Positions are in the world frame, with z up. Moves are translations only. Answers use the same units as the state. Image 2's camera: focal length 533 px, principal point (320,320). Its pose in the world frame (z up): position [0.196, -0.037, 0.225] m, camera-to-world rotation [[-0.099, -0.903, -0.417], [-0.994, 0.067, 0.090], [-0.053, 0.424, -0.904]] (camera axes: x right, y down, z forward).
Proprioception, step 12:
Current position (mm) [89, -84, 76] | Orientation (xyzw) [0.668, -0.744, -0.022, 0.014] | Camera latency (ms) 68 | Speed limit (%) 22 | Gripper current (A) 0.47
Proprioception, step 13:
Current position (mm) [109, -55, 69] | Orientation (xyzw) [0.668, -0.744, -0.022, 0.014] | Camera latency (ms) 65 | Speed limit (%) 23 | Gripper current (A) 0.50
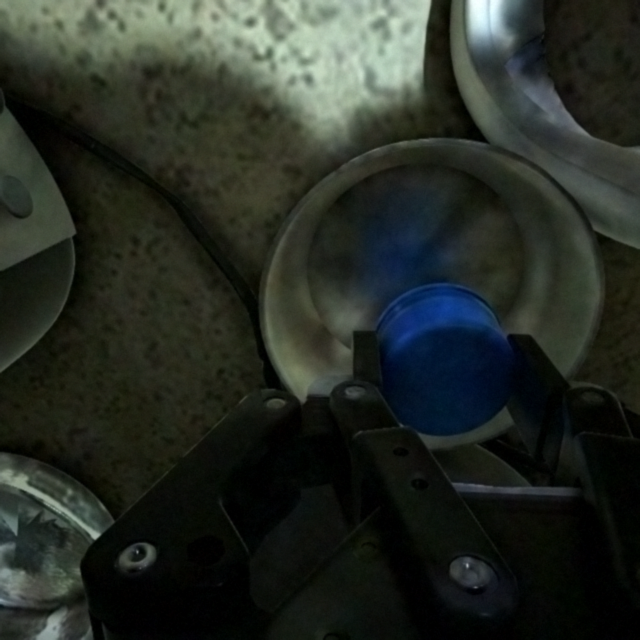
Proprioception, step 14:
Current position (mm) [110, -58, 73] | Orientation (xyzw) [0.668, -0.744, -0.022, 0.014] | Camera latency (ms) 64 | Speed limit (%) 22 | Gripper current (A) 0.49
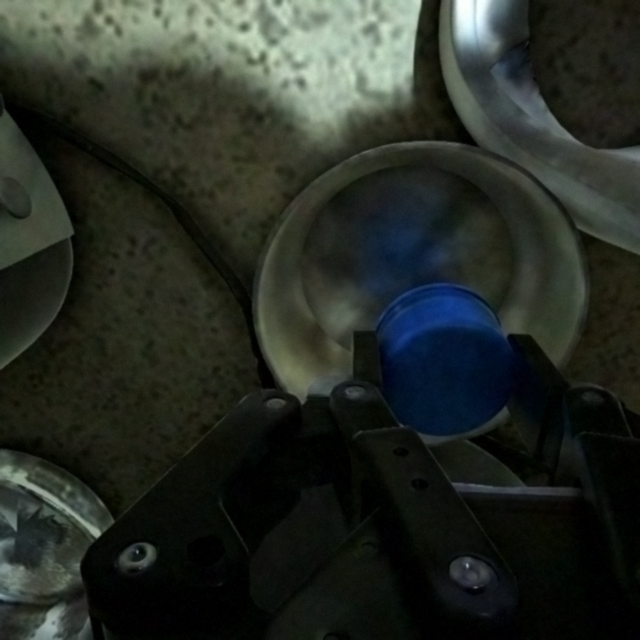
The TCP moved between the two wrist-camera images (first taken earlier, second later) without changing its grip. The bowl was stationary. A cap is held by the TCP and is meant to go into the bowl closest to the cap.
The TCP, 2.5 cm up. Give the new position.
[110, -58, 98]
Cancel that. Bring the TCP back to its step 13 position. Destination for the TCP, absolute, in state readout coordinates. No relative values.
[109, -55, 69]
